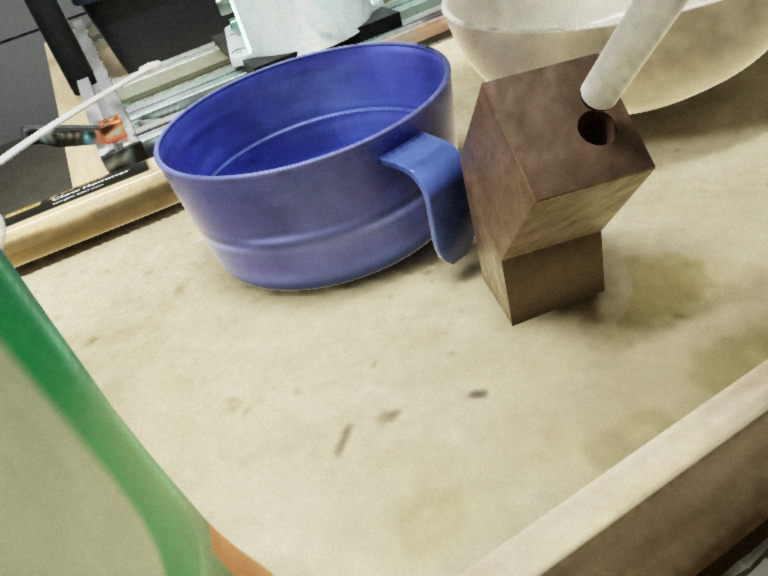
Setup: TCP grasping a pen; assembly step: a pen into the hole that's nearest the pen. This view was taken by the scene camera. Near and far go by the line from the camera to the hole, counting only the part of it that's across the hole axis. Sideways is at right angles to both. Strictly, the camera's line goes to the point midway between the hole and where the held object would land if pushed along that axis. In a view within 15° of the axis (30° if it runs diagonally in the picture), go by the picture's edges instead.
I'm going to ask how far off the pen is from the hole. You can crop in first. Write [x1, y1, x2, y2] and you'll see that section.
[500, 0, 710, 210]
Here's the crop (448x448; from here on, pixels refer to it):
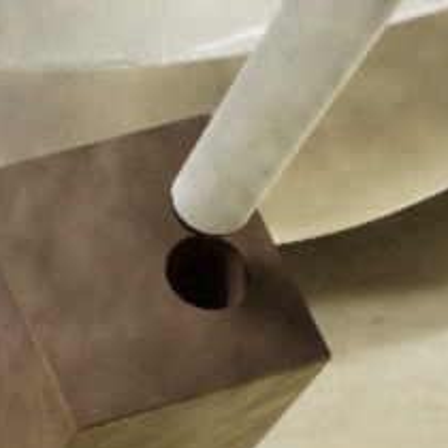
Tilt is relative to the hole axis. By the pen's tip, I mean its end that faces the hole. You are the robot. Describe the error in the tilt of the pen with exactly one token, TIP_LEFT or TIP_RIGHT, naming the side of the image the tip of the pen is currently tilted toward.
TIP_LEFT
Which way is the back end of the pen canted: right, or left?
It's canted right.
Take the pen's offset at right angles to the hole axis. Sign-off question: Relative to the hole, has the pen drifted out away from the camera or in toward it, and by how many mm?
Out away from the camera, 1.3 mm
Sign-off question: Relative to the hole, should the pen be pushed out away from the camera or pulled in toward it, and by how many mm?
In toward the camera, 1.3 mm
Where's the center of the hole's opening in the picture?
(208, 272)
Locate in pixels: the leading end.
(206, 206)
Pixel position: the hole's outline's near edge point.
(189, 304)
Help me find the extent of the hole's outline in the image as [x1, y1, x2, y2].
[165, 235, 250, 310]
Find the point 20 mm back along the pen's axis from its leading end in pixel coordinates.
(292, 75)
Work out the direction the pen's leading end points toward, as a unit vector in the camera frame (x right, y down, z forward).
[-0.06, 0.29, 0.95]
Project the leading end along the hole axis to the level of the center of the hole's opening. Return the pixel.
(183, 247)
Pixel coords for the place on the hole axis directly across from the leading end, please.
(232, 232)
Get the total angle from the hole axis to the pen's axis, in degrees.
2°
